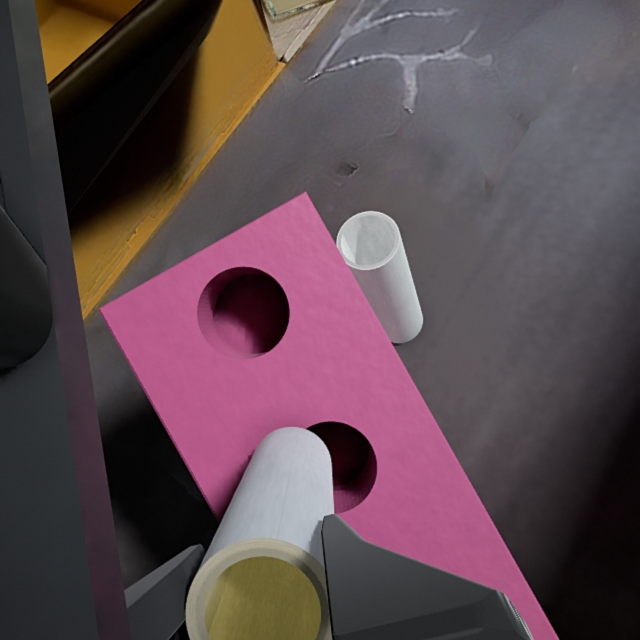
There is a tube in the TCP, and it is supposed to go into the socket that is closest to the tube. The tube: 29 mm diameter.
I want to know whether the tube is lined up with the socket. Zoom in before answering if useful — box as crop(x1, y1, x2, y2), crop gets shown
crop(210, 310, 510, 610)
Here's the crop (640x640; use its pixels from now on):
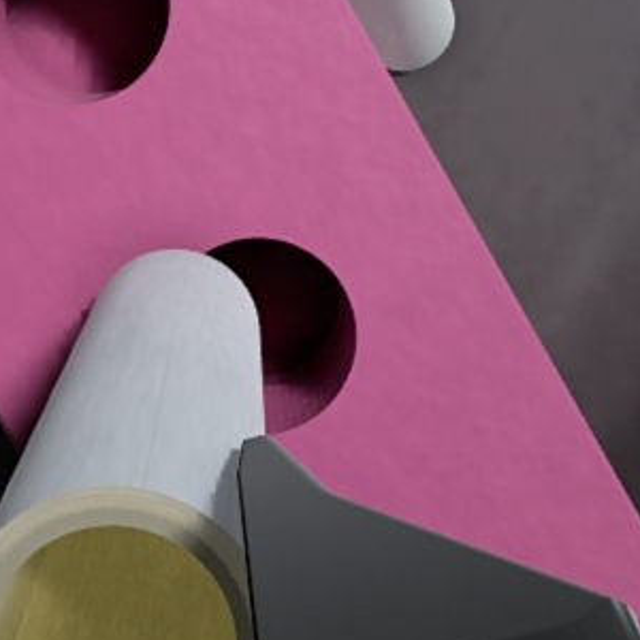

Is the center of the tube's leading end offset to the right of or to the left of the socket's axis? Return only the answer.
left
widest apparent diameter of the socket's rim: 198 px
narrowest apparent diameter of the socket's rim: 196 px
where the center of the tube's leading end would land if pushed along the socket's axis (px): (174, 332)
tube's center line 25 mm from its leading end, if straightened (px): (166, 372)
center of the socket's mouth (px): (257, 336)

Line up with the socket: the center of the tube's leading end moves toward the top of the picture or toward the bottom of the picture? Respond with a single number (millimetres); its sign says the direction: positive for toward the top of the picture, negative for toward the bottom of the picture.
-0.7

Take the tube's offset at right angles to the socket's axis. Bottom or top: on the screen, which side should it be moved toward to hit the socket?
bottom

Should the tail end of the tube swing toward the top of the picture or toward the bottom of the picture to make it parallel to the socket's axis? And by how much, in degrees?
0.9 deg up
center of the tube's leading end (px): (174, 333)
